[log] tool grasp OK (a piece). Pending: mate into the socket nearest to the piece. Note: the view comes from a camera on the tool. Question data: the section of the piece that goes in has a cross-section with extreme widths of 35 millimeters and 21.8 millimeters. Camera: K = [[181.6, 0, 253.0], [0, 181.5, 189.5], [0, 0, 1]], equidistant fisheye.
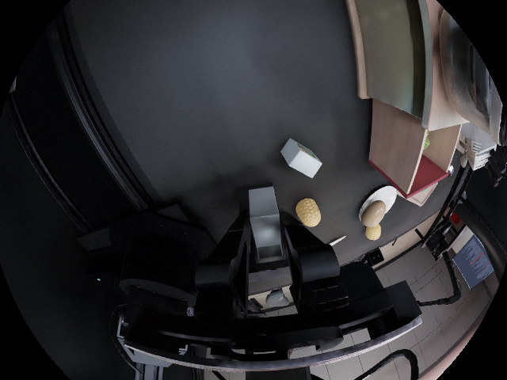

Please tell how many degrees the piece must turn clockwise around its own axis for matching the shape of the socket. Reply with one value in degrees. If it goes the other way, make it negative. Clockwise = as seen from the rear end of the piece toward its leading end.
-1.3

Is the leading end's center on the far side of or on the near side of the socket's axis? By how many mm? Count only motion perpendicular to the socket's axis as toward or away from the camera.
Far side, 2 mm

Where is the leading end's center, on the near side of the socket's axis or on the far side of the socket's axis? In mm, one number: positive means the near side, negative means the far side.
-2

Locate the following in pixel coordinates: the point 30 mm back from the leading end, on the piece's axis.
(263,206)

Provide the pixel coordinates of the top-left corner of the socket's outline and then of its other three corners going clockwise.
(254,228), (277,225), (283,255), (257,259)

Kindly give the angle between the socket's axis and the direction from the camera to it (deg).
35.2 degrees

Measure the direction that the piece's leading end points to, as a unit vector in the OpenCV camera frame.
[0.14, 0.79, 0.59]

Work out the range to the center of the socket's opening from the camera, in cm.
17.4 cm

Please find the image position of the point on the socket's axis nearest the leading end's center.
(267,232)

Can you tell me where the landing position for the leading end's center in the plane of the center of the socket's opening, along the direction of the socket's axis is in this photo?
(268,239)

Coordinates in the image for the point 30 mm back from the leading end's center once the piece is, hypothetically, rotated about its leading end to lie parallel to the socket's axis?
(263,207)
